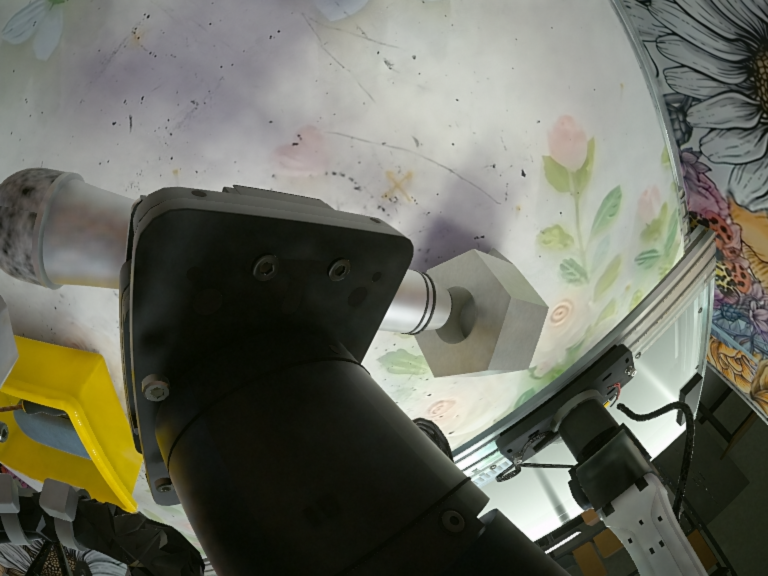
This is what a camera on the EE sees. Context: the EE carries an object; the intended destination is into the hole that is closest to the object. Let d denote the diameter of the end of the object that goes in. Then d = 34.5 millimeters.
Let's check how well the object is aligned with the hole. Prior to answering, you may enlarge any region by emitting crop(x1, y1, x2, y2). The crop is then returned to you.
crop(360, 240, 490, 370)
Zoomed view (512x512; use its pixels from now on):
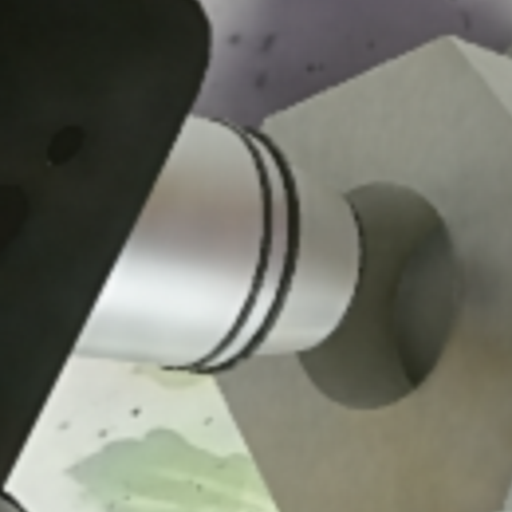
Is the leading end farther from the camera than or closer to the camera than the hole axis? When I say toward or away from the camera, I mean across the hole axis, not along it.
Closer
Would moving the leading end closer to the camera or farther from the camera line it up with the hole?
Farther
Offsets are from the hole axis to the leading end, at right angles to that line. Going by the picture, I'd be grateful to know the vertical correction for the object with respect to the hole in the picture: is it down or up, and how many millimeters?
Down, 3 mm
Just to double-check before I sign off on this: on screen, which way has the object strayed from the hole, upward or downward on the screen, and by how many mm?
Upward, 3 mm
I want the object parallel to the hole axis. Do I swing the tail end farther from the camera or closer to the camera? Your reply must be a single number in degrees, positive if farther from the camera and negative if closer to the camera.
-6
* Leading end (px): (311, 267)
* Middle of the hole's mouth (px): (369, 295)
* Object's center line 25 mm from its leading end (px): (167, 239)
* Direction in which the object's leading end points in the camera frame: [0.86, 0.18, 0.48]
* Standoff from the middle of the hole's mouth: 16 mm
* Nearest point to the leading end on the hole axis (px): (297, 283)
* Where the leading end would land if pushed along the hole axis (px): (382, 280)
